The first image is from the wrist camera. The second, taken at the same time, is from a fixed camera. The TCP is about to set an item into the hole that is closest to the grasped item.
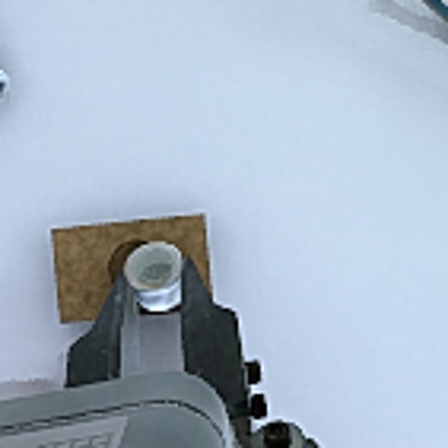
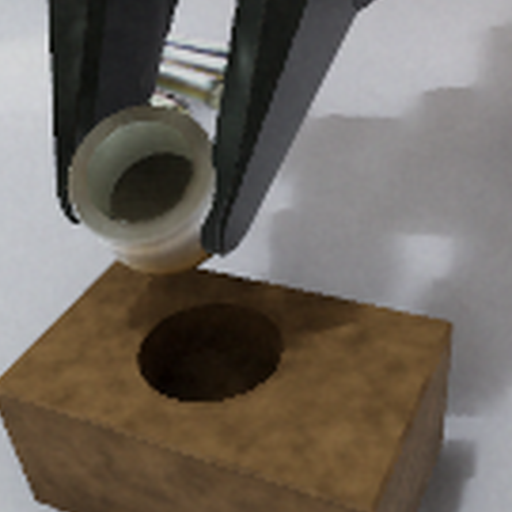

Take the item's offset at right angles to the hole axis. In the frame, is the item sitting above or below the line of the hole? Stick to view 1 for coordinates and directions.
Below

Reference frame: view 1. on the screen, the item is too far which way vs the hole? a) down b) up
a

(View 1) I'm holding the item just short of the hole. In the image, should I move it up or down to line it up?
up

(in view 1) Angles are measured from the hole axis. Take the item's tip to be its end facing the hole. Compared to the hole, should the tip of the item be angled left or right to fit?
Left.

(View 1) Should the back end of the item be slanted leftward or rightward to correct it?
It should be slanted rightward.

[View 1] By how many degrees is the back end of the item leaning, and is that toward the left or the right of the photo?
11°, toward the left.

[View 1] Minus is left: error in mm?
7.4 mm

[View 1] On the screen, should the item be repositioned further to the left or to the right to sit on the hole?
It should be repositioned further to the left.

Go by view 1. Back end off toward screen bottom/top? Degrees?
Toward screen top, 32°

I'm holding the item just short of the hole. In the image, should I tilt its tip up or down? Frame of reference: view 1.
Up
